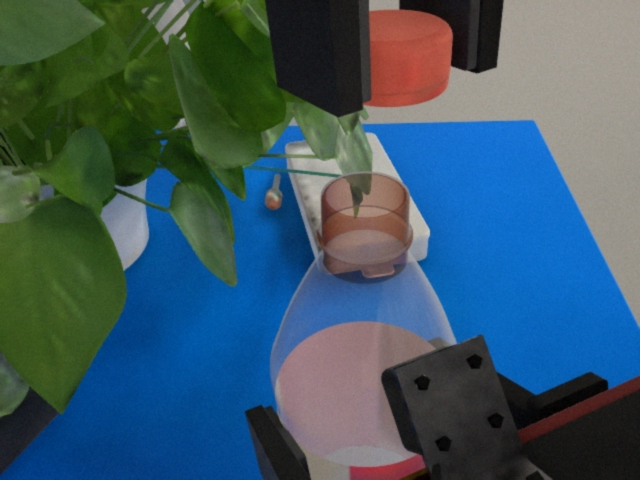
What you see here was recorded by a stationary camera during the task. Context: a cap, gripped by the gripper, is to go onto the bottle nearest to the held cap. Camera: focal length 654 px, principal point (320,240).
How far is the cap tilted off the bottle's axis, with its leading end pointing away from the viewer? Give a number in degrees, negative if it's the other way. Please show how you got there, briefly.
If it were straight, the cap would be seen about 66° from end-on
It's seen about 68° from end-on
Its rear end leans 68 - 66 = 2° away from the viewer, so its leading end points toward the viewer
Answer: -2

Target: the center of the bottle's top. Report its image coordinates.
(365,194)

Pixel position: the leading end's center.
(389,84)

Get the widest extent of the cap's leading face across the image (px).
117

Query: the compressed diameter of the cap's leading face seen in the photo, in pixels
45

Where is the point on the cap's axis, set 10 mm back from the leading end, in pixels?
(389,45)

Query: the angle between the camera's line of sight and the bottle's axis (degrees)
57

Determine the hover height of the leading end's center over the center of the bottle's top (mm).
33.1

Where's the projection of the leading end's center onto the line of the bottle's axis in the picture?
(366,85)

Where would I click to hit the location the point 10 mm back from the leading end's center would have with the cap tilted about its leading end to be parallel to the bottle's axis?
(390,45)

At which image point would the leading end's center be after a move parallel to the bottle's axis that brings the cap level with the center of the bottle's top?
(385,193)
